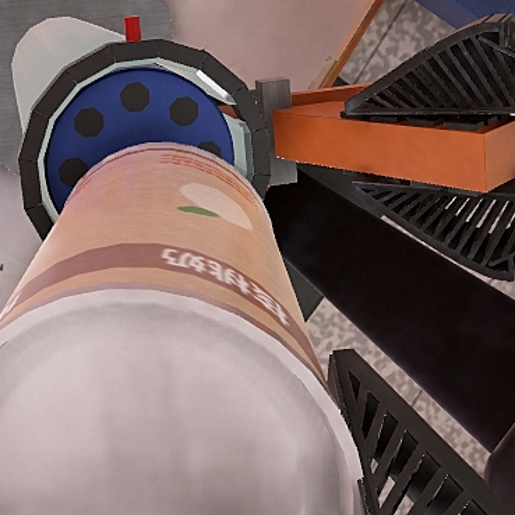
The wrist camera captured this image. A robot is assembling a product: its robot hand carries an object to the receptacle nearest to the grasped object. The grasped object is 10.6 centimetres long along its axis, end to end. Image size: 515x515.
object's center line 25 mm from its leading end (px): [160, 282]
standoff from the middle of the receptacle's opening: 20 mm
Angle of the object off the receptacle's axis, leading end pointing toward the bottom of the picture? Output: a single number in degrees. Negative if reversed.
0.9
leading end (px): [164, 249]
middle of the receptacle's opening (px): [147, 167]
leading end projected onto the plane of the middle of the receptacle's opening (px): [149, 226]
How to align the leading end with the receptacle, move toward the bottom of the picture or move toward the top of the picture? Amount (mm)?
19 mm up
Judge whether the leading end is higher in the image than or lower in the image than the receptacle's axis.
lower
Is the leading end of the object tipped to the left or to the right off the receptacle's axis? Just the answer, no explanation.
right
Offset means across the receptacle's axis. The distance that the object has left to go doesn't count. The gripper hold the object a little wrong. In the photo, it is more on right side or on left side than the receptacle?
Right side
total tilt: 14.9°
